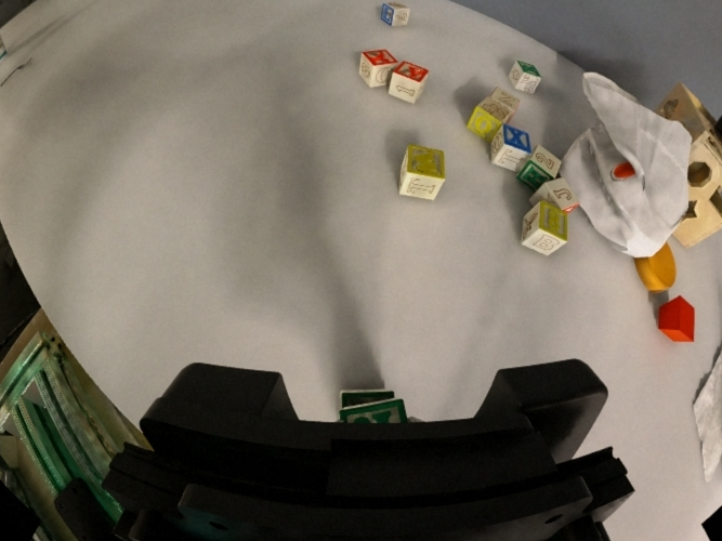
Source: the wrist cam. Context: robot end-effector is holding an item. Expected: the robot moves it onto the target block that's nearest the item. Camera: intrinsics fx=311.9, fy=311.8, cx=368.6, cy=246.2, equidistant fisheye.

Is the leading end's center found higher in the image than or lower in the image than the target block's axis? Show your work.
Leading end at [376, 428], target block at [369, 417]
Gap along the axis ≈ 3.5 mm
Pushed straight on, it lands at [375, 427]
Its miss has a component of 10.0 px toward the bottom of the picture
Scale that way ≈ 1.71 px/mm
Offset = 10.0 / 1.71 = 5.8 mm
Final answer: lower

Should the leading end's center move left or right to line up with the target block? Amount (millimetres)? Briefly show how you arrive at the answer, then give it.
Leading end at [376, 428], target block at [369, 417]
Gap along the axis ≈ 3.5 mm
Pushed straight on, it lands at [375, 427]
Its miss has a component of 6.3 px right
Scale that way ≈ 1.81 px/mm
Offset = 6.3 / 1.81 = 3.5 mm
Final answer: left, 3.5 mm

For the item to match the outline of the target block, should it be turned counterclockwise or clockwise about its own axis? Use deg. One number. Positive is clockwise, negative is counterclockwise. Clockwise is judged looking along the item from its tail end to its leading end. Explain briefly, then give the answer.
Across its leading end, its midline runs from [348, 433] to [403, 422]
Matched to the target block, that would run from [348, 429] to [404, 426]
So it's rolled about 9° counterclockwise
Final answer: +9
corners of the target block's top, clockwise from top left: [341, 392], [395, 390], [396, 441], [342, 443]
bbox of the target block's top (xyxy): [341, 390, 396, 443]
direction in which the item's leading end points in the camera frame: [0.01, 0.45, 0.89]
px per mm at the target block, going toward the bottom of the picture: 1.7
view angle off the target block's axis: 10°
